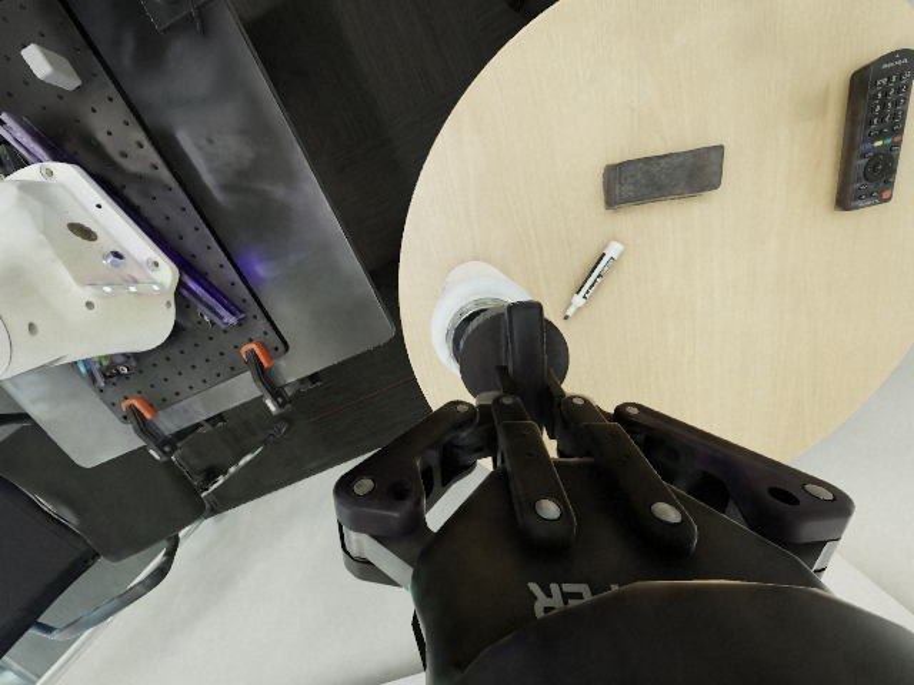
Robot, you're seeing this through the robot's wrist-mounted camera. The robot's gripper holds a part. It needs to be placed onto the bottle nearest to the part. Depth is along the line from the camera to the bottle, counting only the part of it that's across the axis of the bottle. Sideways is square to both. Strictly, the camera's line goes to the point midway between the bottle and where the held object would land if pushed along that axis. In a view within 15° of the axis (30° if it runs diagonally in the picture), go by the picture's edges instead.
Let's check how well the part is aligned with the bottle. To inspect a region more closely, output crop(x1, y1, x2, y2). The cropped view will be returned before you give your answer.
crop(430, 300, 620, 490)
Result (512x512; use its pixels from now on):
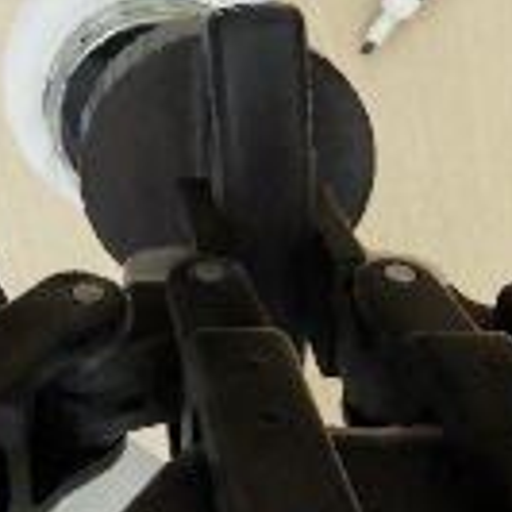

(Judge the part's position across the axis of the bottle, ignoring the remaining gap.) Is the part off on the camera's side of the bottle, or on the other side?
the other side

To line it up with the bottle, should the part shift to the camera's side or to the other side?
the camera's side

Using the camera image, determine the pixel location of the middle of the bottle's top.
(160, 123)

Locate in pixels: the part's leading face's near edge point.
(168, 18)

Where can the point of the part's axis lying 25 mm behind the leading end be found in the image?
(229, 181)

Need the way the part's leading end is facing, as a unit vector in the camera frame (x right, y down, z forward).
[0.01, -0.32, 0.95]

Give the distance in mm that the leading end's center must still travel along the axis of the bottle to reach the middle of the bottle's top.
Hard to tell from this far: about 0 to 18 mm. A closer look would settle it.

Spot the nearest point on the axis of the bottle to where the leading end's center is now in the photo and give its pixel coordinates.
(164, 139)

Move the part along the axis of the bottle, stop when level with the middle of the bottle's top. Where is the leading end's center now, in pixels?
(205, 125)

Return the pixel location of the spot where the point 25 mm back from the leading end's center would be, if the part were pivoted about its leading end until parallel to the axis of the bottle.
(230, 180)
